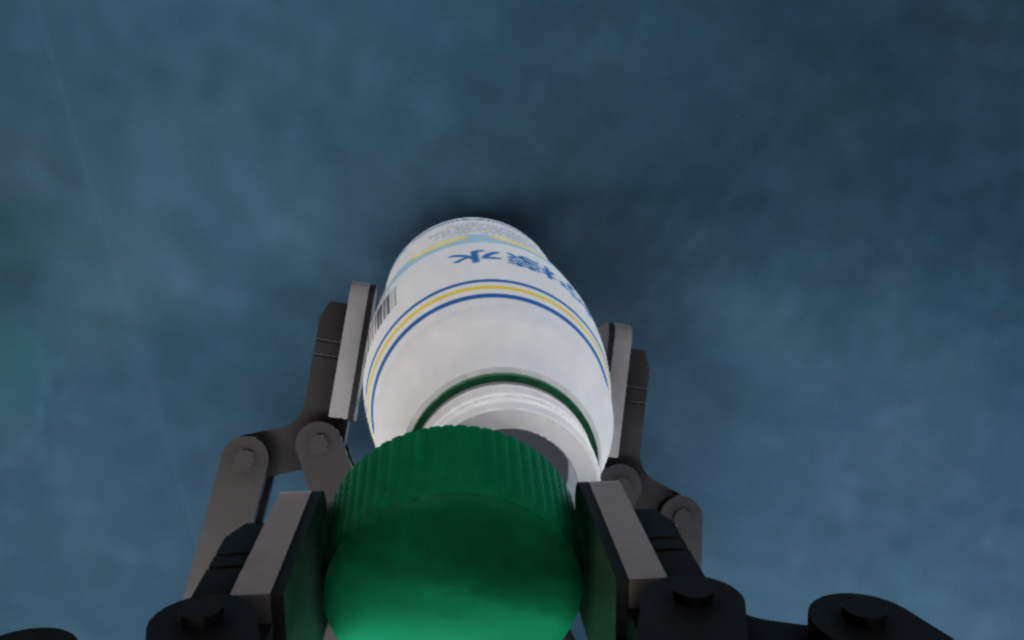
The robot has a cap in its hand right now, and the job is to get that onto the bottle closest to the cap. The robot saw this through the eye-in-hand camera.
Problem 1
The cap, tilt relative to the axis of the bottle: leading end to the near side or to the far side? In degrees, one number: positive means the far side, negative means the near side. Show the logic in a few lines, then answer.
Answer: Leading end at [452, 527]
10 mm back along its center line: [453, 567]
If it were straight, that would be at [453, 554]
The difference has a component of 14.7 px to the far side
At about 5.75 px/mm, that's 14.7 / 5.75 = 2.6 mm
Its rear end leans asin(2.6 / 10) = 15° that way, so its leading end points to the near side
Final answer: -15
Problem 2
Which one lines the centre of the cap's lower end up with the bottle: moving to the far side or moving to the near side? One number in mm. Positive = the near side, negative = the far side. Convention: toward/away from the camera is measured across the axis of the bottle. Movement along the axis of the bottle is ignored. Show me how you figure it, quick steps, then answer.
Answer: Leading end at [452, 527], bottle at [507, 498]
Gap along the axis ≈ 8.2 mm
Pushed straight on, it lands at [452, 508]
Its miss has a component of 3.7 px to the far side
Scale that way ≈ 5.22 px/mm
Offset = 3.7 / 5.22 = 0.7 mm
Final answer: +0.7
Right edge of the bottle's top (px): [602, 487]
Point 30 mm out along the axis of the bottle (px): [521, 577]
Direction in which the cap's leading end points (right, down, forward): [-0.07, -0.45, 0.89]
